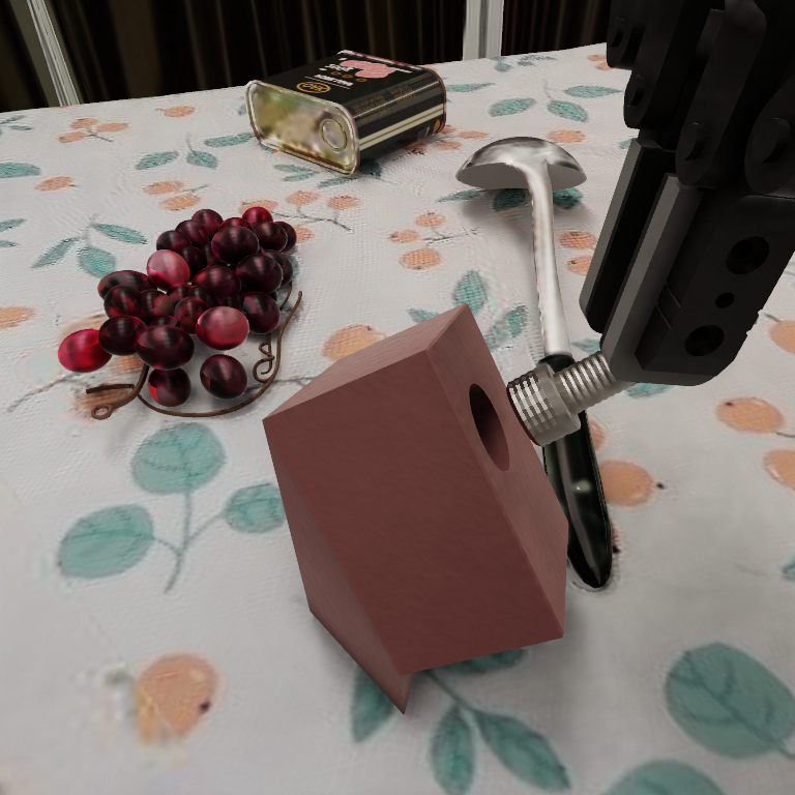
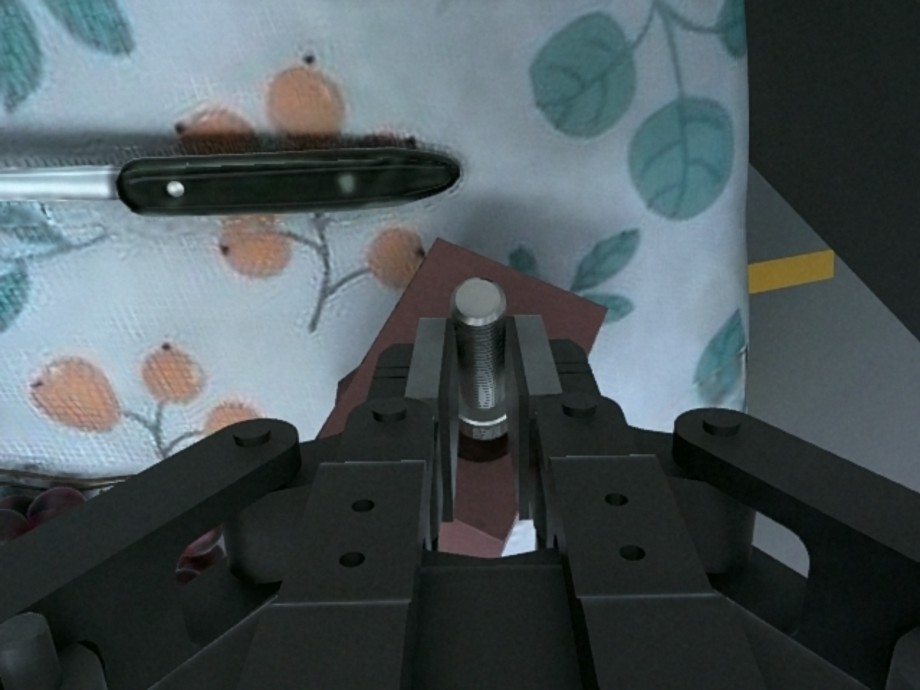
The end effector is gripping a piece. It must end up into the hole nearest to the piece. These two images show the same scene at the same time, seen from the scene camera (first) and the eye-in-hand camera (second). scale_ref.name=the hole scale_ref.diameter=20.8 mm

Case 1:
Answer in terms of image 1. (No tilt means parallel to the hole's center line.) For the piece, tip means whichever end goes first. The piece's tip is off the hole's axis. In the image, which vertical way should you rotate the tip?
Up
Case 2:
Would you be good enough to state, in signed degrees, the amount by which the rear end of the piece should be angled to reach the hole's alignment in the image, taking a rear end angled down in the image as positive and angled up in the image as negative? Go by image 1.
+7°
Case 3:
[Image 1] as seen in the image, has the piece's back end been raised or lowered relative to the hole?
it's been raised.
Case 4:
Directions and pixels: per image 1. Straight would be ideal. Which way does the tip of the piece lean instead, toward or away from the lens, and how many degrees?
Toward the lens, 3°
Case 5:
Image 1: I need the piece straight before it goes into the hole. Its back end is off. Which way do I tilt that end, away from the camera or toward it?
Toward the camera.
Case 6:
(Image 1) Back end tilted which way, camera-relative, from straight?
Away from the camera.
